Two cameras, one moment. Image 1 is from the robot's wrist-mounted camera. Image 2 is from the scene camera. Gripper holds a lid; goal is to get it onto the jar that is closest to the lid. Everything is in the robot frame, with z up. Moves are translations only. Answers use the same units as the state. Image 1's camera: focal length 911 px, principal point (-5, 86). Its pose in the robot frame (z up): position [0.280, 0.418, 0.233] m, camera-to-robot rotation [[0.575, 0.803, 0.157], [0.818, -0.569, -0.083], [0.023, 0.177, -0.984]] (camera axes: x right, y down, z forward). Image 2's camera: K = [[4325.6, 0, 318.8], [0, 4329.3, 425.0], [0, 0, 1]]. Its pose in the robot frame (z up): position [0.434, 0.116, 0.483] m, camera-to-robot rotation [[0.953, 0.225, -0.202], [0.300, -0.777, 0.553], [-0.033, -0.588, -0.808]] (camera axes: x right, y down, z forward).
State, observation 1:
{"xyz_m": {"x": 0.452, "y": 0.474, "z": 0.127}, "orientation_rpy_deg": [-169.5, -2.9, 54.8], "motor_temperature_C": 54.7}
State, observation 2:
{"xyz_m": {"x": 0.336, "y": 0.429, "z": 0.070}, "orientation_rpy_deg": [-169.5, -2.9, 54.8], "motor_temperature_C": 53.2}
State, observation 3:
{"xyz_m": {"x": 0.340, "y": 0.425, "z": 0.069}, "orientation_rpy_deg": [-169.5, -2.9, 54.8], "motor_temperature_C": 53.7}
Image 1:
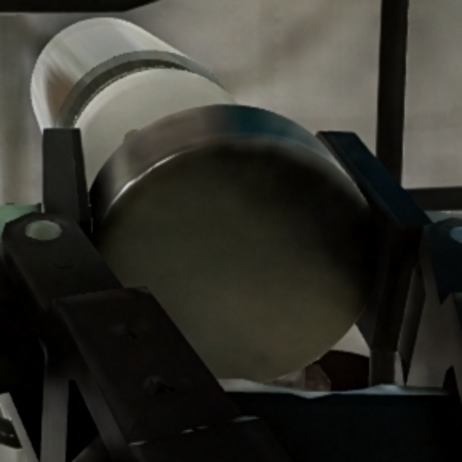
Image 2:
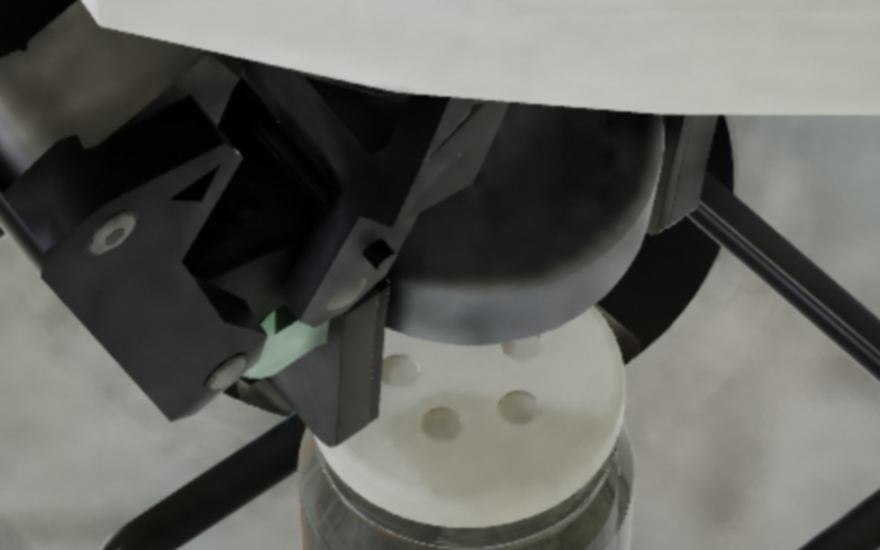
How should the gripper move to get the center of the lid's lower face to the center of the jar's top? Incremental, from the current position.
{"x": 0.000, "y": 0.000, "z": -0.037}
